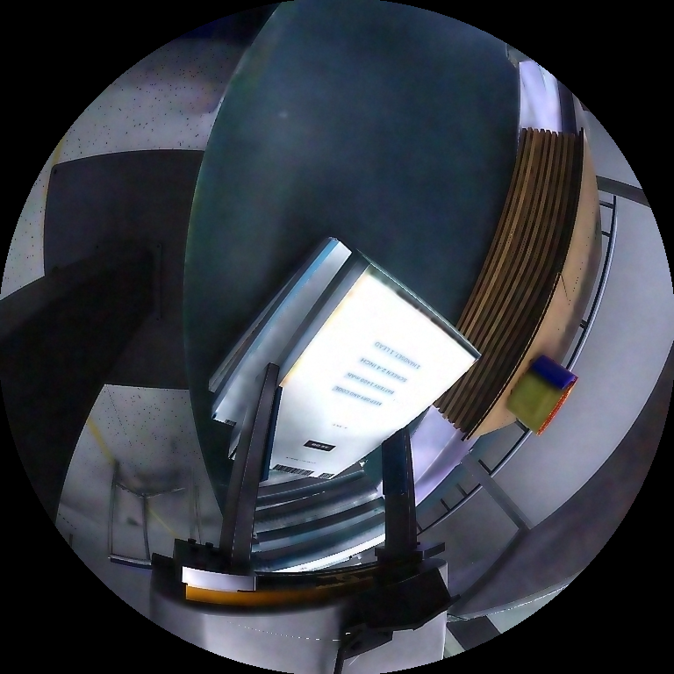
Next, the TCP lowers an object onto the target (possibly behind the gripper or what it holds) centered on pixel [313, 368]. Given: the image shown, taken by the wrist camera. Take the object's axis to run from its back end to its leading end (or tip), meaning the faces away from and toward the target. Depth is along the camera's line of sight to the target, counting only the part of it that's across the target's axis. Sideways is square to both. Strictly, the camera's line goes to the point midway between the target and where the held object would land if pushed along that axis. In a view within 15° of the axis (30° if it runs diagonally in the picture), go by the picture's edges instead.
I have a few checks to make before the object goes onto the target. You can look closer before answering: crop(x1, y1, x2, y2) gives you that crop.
crop(110, 160, 470, 520)
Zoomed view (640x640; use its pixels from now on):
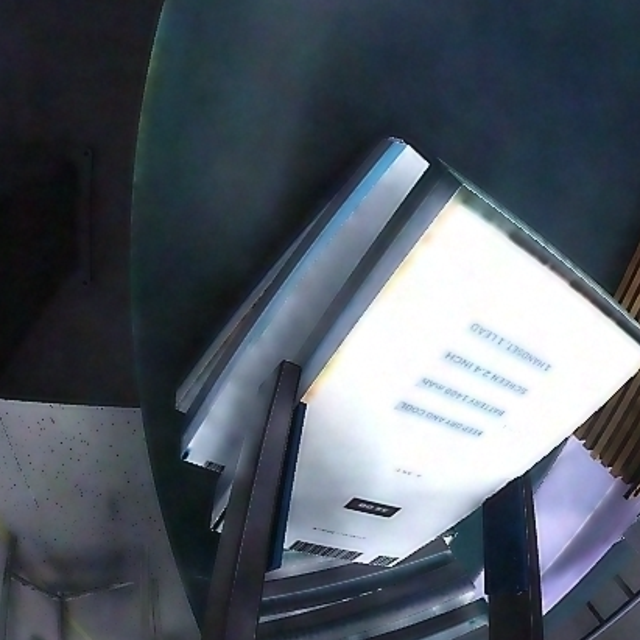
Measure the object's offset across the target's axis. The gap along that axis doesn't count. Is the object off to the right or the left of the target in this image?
The right
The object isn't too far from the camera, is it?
Yes, it is.
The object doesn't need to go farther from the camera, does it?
No, it doesn't.
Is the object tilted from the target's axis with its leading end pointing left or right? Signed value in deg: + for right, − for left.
14
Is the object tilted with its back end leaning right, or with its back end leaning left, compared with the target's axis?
Left
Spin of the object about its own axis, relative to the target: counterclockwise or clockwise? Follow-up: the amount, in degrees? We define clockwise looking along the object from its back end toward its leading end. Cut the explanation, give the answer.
Counterclockwise, 8°
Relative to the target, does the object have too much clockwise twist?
No.
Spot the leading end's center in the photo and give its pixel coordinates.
[401, 410]
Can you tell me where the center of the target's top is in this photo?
[361, 369]
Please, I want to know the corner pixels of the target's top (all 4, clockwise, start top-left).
[408, 142], [539, 276], [337, 505], [179, 459]
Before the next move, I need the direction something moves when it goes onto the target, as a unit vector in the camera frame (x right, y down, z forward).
[-0.38, -0.46, 0.80]
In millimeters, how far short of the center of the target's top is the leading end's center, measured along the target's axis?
27.7 mm
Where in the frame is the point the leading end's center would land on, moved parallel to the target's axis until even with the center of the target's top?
[375, 367]
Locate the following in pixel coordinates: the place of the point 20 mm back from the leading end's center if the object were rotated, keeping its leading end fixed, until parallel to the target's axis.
[424, 449]
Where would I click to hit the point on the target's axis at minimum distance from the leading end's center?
[386, 413]
